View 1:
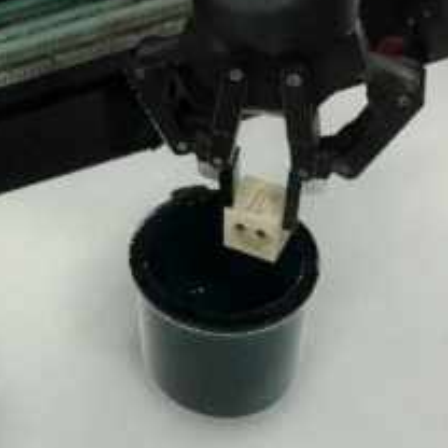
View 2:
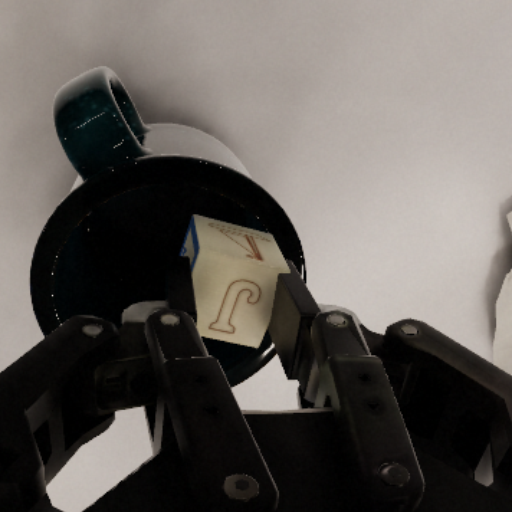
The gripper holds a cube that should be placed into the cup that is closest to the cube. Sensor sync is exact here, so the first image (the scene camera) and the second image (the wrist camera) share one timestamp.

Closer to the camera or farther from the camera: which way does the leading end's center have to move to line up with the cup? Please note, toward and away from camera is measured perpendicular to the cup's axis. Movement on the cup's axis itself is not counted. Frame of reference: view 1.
closer
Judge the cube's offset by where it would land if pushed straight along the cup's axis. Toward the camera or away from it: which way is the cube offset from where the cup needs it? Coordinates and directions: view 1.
Away
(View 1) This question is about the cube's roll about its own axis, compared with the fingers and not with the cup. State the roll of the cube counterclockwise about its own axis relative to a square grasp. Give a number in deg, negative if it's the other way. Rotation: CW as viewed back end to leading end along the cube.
-13
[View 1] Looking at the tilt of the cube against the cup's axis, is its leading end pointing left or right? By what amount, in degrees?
0°
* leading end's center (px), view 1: (258, 236)
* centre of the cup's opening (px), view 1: (222, 251)
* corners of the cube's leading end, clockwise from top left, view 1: (243, 211), (294, 228), (274, 263), (222, 245)
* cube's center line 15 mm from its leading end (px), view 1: (259, 217)
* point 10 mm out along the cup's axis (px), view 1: (222, 238)
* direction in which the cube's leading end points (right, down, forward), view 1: [0.13, 0.77, 0.62]
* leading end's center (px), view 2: (220, 260)
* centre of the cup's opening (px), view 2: (169, 295)
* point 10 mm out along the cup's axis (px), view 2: (170, 309)
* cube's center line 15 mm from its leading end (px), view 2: (225, 280)
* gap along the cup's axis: 0.6 mm
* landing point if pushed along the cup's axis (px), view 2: (220, 259)
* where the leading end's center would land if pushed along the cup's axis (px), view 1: (258, 237)
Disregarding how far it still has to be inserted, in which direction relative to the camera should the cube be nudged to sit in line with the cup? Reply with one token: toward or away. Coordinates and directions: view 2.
away
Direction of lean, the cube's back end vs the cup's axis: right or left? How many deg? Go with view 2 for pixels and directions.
1° left
